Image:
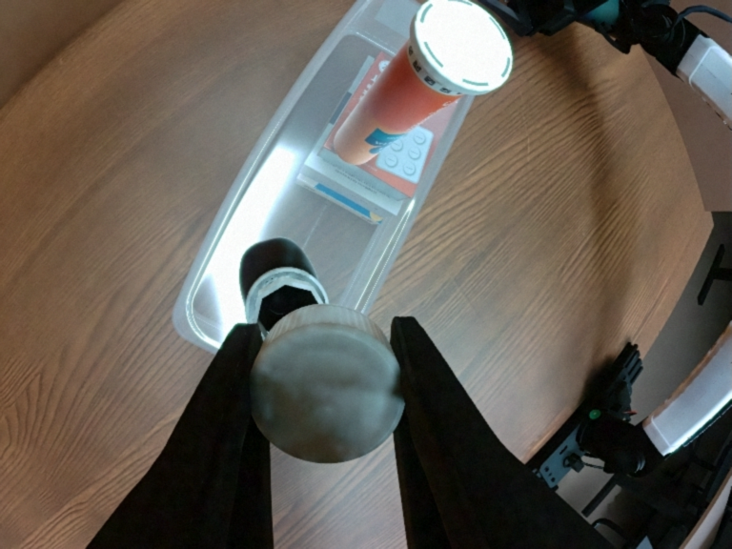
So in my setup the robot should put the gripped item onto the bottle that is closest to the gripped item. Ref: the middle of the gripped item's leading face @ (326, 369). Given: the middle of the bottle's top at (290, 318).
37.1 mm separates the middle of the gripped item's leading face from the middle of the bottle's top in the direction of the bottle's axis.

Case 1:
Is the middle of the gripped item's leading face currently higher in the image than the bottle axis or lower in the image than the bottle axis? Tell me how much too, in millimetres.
Lower, 3.8 mm
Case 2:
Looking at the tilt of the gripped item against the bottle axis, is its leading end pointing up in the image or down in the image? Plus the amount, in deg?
Up, 1°
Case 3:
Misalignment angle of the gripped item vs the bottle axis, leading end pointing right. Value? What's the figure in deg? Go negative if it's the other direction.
10
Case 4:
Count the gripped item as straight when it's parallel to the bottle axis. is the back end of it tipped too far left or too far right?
left
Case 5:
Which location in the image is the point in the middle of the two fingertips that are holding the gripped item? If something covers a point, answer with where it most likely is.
(324, 345)
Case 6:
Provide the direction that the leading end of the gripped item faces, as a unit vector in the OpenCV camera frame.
[-0.10, -0.12, 0.99]
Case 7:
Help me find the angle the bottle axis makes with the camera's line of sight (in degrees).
13°
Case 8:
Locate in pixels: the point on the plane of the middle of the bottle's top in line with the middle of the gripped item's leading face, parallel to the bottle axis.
(306, 329)
